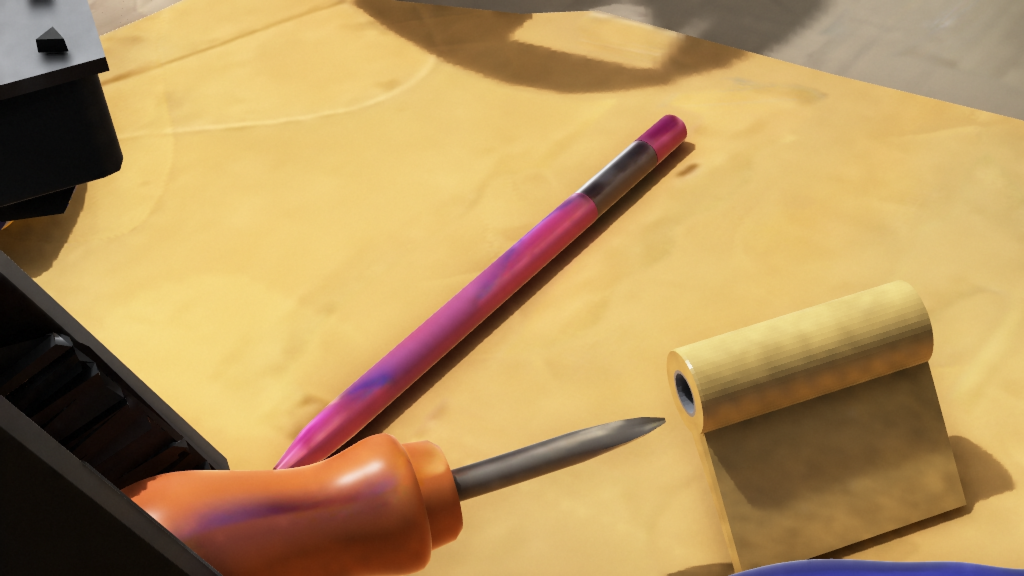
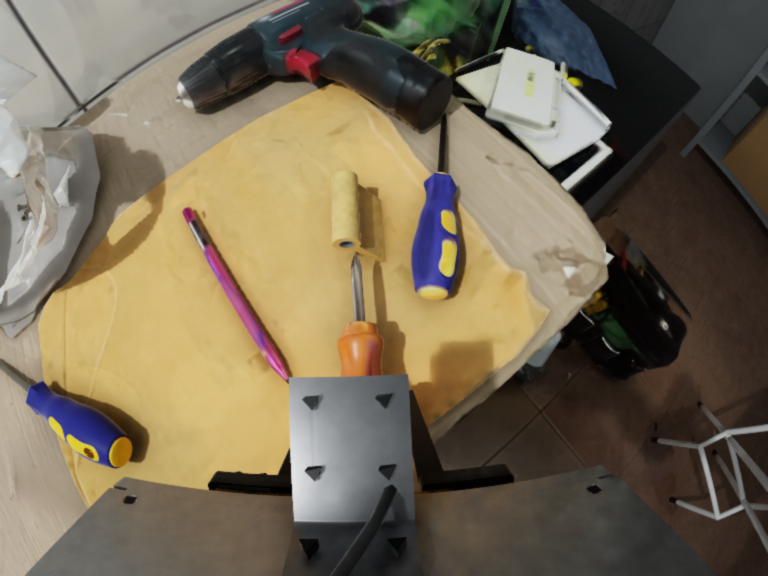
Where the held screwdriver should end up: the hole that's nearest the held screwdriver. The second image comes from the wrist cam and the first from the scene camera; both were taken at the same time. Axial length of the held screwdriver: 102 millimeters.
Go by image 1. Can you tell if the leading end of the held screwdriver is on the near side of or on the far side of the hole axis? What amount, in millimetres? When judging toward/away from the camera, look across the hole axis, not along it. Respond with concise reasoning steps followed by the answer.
Image 1: leading end at (664, 420), hole at (684, 392)
Image 2: leading end at (355, 254), hole at (346, 244)
Let g be the gap along the axis, d the offset away from image 1's camera, and s the offset downward in image 1
s ≈ 3.5 mm
In image 1 it looks 4.7 mm out along the axis: 0.95 g + 0.3 d = 4.7
In image 2 it looks 4.7 mm across the axis (right is positive): -0.68 d + 0.73 s = 4.7
Solving: g = 5.9 mm, d = -3.2 mm
Final answer: near side, 3.2 mm
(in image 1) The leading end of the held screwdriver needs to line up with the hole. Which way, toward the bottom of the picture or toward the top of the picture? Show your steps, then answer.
Leading end at (664, 420), hole at (684, 392)
Gap along the axis ≈ 5.9 mm
Pushed straight in, it lands at (695, 410)
Its miss has a component of 20.1 px toward the bottom of the picture
Scale that way ≈ 5.75 px/mm
Offset = 20.1 / 5.75 = 3.5 mm
Final answer: up
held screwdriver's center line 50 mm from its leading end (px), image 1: (389, 504)
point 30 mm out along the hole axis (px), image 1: (525, 443)
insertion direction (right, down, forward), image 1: [0.93, -0.27, 0.23]
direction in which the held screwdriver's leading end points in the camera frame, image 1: [0.94, -0.26, 0.23]
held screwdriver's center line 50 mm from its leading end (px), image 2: (359, 345)
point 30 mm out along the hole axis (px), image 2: (348, 296)
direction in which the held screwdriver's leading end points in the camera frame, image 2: [-0.06, -0.94, 0.35]
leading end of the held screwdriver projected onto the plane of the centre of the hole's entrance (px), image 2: (355, 244)
